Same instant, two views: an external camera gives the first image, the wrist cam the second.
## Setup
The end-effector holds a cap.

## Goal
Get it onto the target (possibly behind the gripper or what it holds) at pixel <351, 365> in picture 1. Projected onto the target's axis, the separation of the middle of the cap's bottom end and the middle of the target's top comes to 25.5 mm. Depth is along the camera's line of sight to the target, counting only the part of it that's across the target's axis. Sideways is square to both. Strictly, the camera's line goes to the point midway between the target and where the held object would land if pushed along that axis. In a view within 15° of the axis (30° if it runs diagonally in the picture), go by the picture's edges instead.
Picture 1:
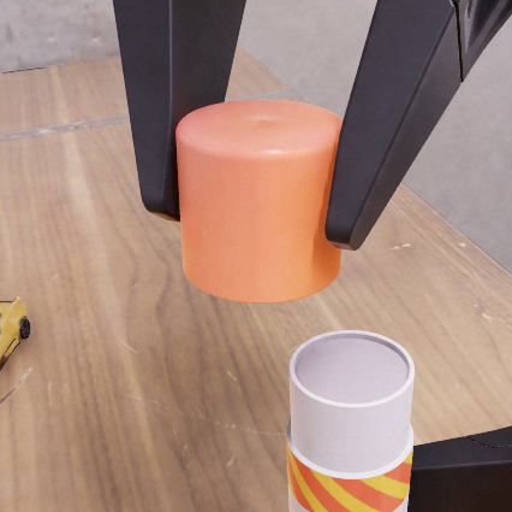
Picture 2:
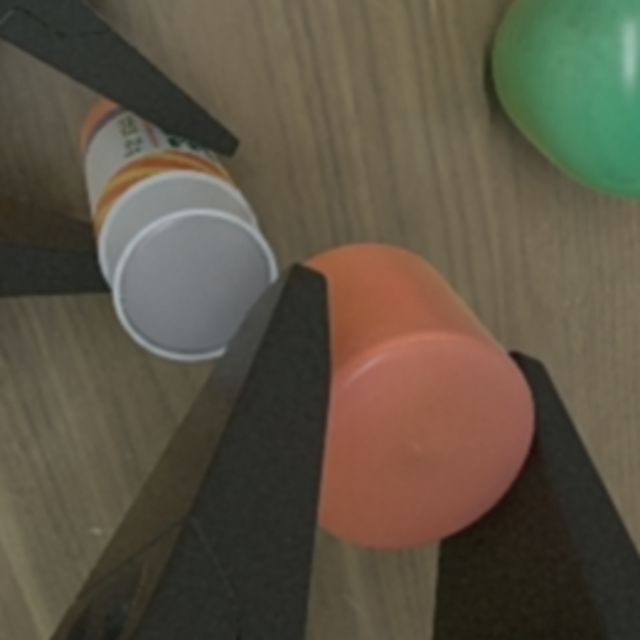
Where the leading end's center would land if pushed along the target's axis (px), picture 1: (268, 378)
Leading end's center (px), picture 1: (261, 263)

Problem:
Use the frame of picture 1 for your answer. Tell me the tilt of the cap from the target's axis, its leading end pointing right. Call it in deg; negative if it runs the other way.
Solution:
-3

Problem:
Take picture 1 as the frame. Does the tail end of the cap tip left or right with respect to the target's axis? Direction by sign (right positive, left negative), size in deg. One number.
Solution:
3
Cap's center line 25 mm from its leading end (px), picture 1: (261, 120)
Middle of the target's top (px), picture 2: (198, 287)

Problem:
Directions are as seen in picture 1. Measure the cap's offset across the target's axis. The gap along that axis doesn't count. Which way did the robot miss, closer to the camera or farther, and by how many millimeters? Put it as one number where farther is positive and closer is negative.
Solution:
-4 mm

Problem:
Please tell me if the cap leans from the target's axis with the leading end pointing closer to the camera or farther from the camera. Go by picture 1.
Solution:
Closer

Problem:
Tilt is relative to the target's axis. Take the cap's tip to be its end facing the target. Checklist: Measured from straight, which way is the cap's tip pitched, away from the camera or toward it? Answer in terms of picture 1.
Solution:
The tip is pitched 2° toward the camera.

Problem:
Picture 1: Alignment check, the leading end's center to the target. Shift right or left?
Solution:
Right
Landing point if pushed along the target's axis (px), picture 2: (305, 269)
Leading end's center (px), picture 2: (357, 340)
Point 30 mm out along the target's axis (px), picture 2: (238, 383)
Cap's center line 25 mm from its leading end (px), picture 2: (421, 452)

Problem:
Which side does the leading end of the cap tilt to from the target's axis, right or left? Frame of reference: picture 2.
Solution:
Right

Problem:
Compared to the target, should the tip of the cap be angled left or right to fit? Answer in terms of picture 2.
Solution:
Left.
